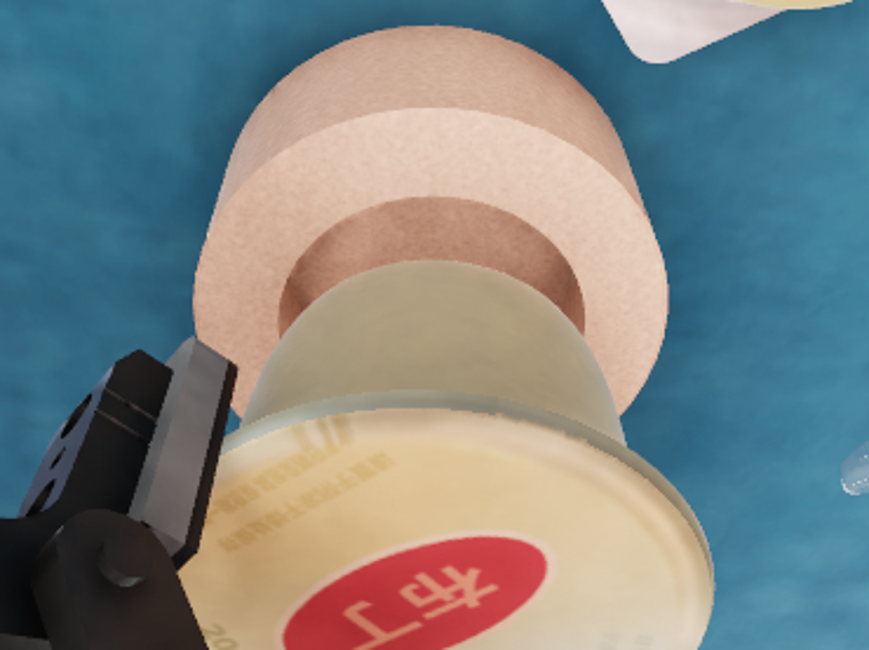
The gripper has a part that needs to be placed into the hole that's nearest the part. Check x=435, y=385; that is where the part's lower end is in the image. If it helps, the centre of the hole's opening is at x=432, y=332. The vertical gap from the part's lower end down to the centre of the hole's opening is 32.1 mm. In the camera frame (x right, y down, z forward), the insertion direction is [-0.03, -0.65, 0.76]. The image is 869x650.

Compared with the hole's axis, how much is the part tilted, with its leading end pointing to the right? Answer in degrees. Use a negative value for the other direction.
3
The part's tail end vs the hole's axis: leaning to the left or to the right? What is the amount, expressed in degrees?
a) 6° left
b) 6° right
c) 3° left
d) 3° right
c
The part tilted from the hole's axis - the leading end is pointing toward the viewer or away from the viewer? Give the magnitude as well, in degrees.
0°
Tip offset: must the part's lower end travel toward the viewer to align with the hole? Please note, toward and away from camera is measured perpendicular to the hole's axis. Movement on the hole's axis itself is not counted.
no
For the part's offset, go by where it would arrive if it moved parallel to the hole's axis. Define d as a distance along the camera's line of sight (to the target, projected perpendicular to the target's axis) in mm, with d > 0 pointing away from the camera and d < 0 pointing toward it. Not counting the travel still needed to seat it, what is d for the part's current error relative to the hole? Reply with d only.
-12
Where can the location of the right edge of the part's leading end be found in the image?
x=589, y=386
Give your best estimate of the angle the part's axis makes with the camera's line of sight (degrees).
40°
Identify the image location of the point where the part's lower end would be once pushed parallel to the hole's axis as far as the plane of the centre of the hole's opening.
x=432, y=283
